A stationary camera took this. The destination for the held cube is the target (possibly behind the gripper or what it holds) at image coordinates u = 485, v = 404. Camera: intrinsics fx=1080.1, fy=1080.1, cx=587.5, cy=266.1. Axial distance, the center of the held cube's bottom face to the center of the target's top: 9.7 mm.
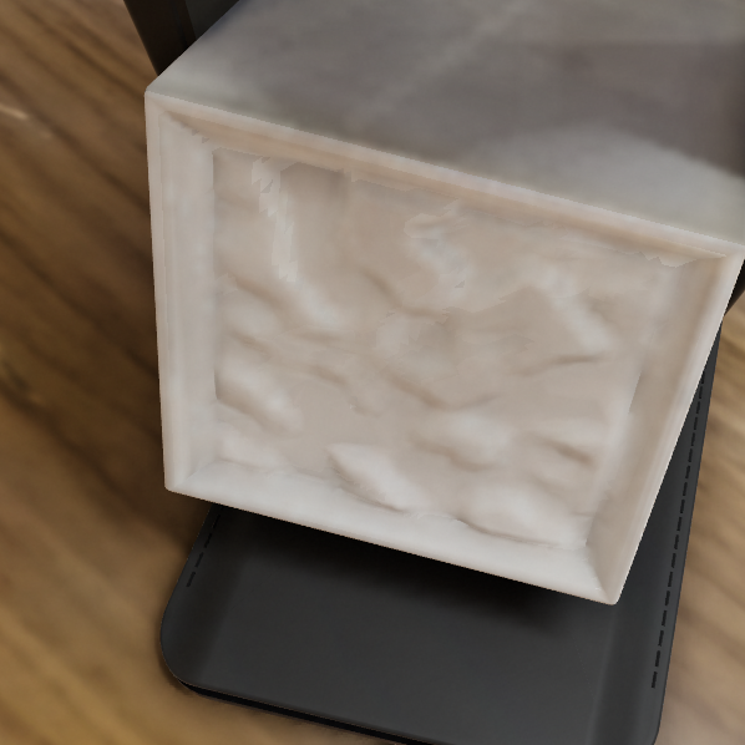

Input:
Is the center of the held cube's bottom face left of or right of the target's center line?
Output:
left
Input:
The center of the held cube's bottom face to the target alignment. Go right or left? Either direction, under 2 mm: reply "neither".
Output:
right
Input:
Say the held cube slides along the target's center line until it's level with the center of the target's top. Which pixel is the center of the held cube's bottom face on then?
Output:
[449, 426]
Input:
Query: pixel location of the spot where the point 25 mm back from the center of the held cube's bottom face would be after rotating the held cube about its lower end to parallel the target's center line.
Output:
[447, 285]
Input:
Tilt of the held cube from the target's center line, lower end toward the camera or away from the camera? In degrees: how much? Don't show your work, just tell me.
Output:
toward, 16 degrees
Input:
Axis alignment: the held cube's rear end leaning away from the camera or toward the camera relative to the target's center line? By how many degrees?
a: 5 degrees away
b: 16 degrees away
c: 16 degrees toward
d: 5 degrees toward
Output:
b
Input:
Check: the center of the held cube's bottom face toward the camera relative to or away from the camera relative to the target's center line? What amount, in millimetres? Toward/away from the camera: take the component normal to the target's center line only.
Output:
toward, 3.4 mm
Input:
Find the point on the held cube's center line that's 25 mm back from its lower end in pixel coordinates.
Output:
[474, 245]
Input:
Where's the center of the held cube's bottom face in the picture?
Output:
[448, 392]
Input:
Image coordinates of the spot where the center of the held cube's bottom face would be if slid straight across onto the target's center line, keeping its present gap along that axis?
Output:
[486, 370]
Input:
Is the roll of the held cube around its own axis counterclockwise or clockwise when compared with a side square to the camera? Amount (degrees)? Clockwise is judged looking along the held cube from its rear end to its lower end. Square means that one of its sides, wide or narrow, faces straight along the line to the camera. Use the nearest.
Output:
clockwise, 8 degrees
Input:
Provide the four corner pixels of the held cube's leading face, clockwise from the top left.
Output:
[324, 231], [661, 318], [616, 609], [162, 492]
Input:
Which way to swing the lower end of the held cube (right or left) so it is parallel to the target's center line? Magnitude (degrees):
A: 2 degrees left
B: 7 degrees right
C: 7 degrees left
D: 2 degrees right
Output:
B
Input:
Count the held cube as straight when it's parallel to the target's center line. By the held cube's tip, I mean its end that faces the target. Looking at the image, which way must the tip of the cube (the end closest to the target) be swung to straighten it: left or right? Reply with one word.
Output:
right
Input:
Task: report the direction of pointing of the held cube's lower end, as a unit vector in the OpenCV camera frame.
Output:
[-0.20, 0.77, 0.60]
